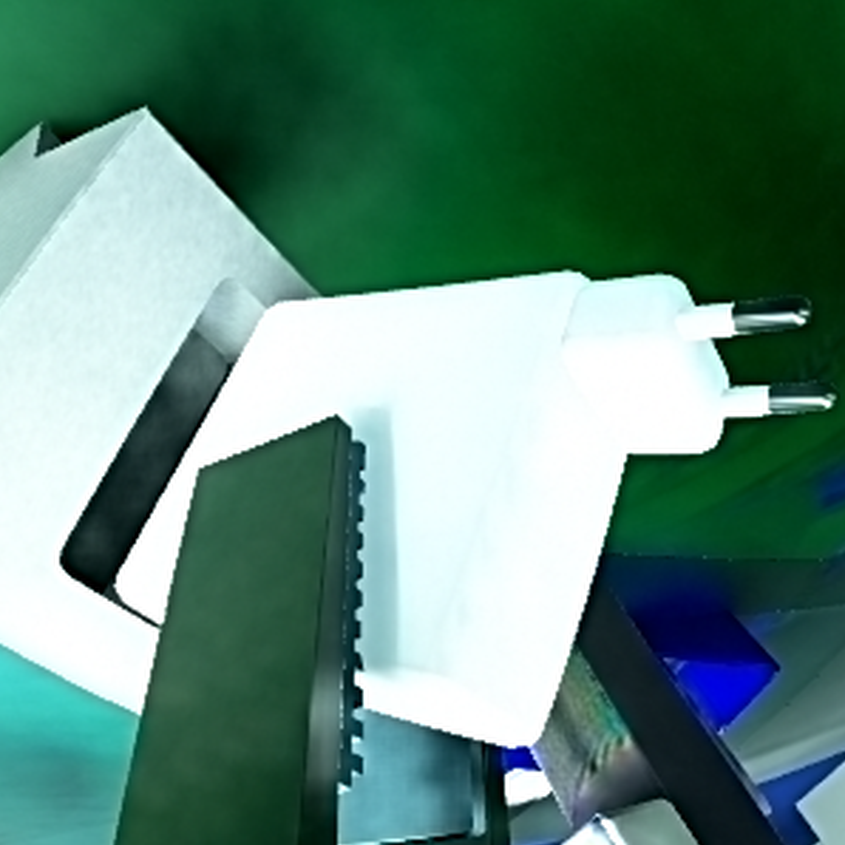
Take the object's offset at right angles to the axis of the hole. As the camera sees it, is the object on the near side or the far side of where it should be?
the far side
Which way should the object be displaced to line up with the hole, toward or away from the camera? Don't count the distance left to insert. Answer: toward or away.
toward
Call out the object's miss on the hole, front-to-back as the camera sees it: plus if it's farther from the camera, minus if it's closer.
+5.5 mm
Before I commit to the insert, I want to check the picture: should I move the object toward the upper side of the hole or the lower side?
Move it toward the upper side in the picture.
